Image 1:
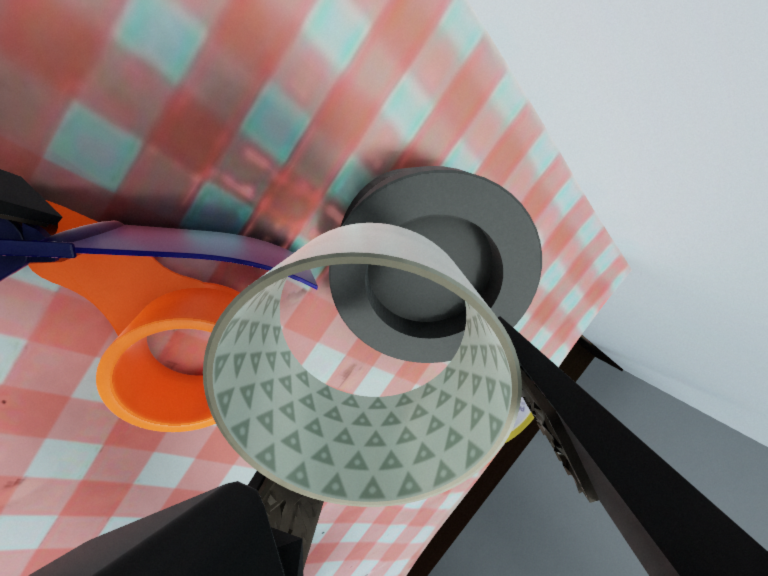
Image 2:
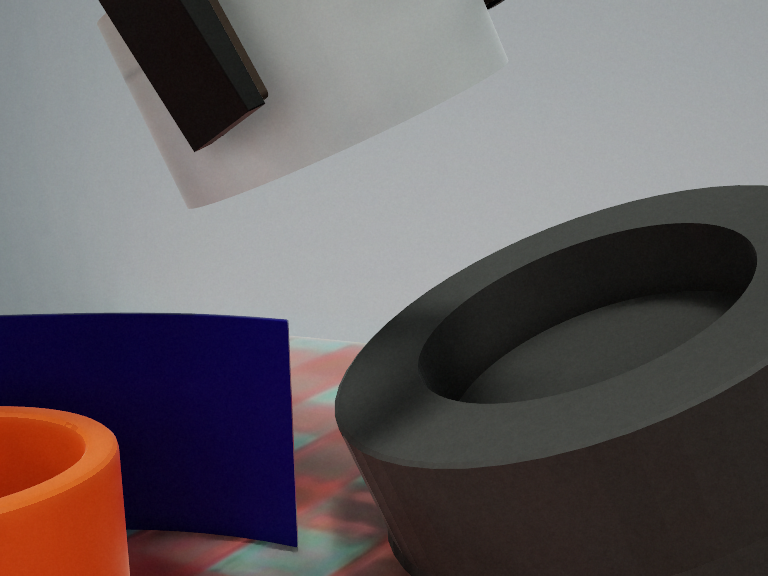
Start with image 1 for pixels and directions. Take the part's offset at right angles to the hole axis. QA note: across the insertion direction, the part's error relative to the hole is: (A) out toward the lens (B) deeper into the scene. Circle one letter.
A
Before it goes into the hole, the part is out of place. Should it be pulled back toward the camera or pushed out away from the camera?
Pushed out
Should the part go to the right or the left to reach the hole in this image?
The right
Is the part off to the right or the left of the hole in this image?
The left
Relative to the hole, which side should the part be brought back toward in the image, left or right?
Right
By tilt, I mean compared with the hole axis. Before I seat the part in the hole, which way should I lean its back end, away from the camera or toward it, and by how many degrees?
Away from the camera, by 6 degrees.
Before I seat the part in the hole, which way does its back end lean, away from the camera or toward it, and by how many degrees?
Toward the camera, by 6 degrees.
